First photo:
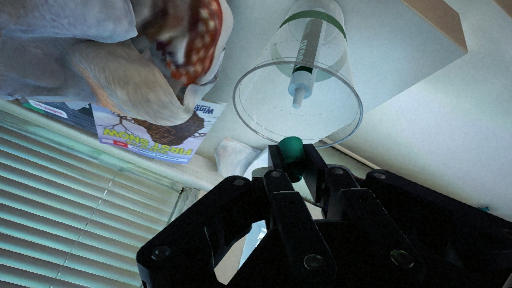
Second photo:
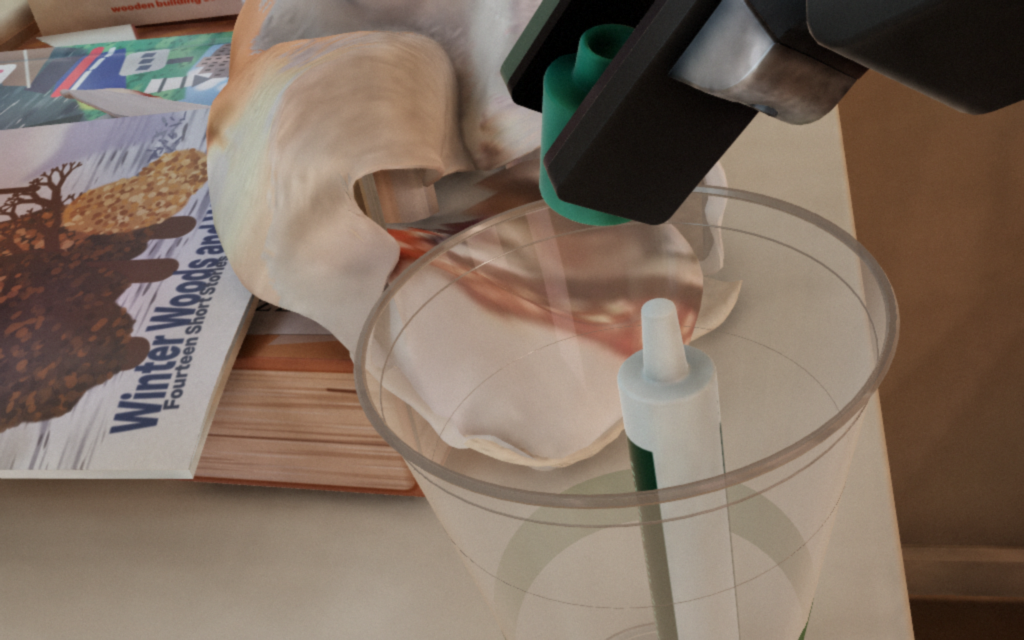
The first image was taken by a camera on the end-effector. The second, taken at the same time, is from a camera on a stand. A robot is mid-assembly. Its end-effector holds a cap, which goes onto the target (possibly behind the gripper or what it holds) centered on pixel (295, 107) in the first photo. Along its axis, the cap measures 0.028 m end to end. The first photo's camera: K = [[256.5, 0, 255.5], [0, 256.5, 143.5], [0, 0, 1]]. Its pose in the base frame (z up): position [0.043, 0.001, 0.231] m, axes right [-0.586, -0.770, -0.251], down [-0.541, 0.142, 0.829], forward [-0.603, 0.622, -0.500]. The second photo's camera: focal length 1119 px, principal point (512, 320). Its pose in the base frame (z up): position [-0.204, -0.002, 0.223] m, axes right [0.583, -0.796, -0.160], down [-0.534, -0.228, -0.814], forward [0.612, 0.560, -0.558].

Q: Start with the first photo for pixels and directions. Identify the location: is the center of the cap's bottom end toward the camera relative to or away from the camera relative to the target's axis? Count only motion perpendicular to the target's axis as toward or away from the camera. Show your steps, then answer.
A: The first photo: leading end at (289, 144), target at (295, 107)
The second photo: leading end at (596, 191), target at (657, 301)
Let g be the gap along the axis, d the offset away from the first photo's camera, and s the offset to the right in the first photo
s ≈ 1.4 mm
In the first photo it looks 24.7 mm out along the axis: 0.77 g + 0.64 d = 24.7
In the second photo it looks -7.8 mm across the axis (right is positive): -0.95 d + 0.32 s = -7.8
Solving: g = 24.9 mm, d = 8.7 mm
=> away
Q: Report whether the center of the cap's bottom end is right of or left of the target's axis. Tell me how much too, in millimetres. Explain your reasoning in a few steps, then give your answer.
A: Leading end at (289, 144), target at (295, 107)
Gap along the axis ≈ 25.0 mm
Pushed straight on, it lands at (296, 115)
Its miss has a component of 1.9 px right
Scale that way ≈ 1.41 px/mm
Offset = 1.9 / 1.41 = 1.3 mm
=> 1.3 mm right
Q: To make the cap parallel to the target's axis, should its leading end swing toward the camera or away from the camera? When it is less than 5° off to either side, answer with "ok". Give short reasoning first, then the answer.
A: Leading end at (289, 144)
20 mm back along its center line: (292, 168)
If it were straight, that would be at (284, 169)
The difference has a component of 1.9 px toward the camera
At about 0.7 px/mm, that's 1.9 / 0.7 = 2.7 mm
Its tail end leans asin(2.7 / 20) = 8° that way, so its leading end points away from the camera
=> toward
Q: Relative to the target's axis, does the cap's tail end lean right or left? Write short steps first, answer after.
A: Leading end at (289, 144)
20 mm back along its center line: (292, 168)
If it were straight, that would be at (284, 169)
The difference has a component of 8.3 px right
At about 1.59 px/mm, that's 8.3 / 1.59 = 5.2 mm
Its tail end leans asin(5.2 / 20) = 15° that way, so its leading end points left
=> right
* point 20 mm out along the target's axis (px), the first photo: (290, 130)
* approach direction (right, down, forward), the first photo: [0.25, -0.83, 0.50]
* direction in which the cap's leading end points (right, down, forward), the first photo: [-0.01, -0.78, 0.62]
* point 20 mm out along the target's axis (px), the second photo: (647, 200)
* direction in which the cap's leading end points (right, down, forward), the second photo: [-0.05, 0.68, 0.73]
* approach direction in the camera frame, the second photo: [0.16, 0.81, 0.56]
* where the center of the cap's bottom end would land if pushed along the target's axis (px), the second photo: (613, 319)
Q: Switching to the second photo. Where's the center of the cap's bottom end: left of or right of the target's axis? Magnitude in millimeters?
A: 7.9 mm left
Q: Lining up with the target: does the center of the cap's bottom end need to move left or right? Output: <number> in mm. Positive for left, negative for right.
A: -7.9
